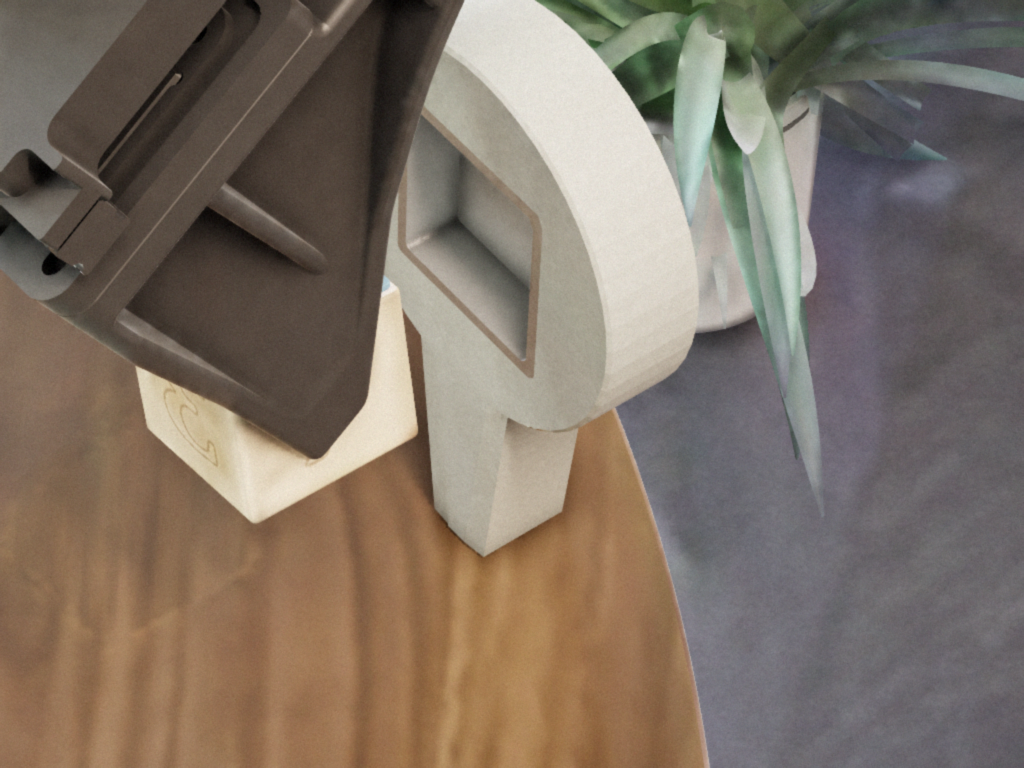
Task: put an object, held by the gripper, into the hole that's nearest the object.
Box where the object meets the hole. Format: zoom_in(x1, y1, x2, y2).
zoom_in(50, 40, 600, 590)
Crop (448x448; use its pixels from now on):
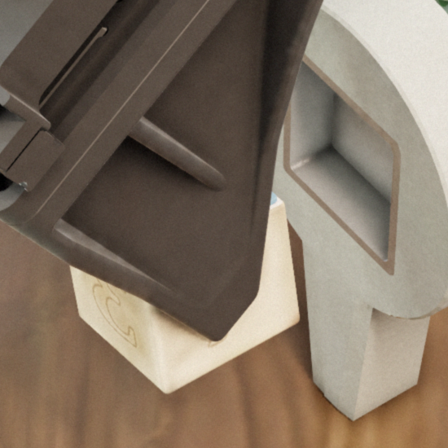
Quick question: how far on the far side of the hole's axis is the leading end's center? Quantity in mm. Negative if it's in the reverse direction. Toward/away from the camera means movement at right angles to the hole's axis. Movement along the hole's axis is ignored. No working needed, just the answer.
+1.9
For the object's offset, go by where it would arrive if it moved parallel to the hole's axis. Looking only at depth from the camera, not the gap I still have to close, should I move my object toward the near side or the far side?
Toward the near side.
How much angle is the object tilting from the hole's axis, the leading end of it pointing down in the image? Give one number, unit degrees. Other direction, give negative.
0
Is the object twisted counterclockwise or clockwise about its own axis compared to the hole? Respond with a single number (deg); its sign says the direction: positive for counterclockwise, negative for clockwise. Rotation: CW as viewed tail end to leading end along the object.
+10
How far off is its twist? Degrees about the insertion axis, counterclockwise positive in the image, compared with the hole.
+10
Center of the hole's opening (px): [340, 158]
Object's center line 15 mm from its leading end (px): [180, 258]
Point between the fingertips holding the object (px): [187, 268]
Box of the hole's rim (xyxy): [289, 51, 394, 264]
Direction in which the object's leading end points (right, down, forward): [0.79, -0.44, 0.43]
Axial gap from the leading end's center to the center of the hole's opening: 22.0 mm
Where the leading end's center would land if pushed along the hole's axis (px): [341, 171]
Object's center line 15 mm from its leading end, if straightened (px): [180, 257]
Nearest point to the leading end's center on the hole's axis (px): [245, 209]
